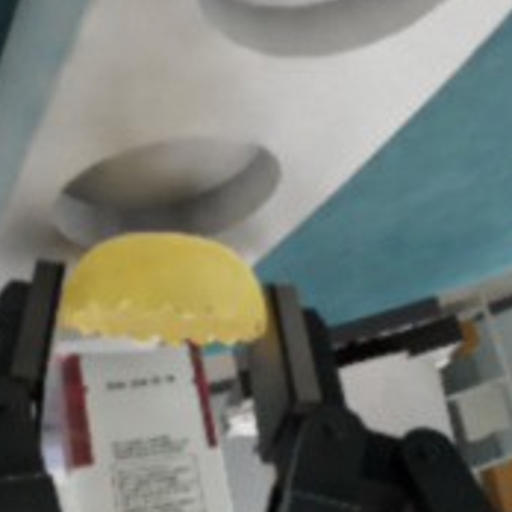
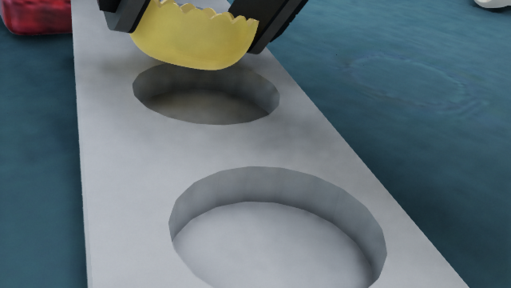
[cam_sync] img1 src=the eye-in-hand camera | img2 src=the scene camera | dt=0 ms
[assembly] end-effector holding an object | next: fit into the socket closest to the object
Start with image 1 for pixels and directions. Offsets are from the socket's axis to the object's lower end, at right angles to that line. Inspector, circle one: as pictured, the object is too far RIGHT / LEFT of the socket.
Left

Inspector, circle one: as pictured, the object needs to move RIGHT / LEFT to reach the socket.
Right

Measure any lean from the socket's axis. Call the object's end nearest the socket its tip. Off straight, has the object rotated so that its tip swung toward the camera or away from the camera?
Toward the camera

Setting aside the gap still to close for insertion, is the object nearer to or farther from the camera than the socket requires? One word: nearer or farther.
farther

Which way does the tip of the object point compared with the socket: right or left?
Right

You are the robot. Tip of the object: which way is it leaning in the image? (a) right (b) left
a

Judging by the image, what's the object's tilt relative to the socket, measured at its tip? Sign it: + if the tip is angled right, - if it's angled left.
15°
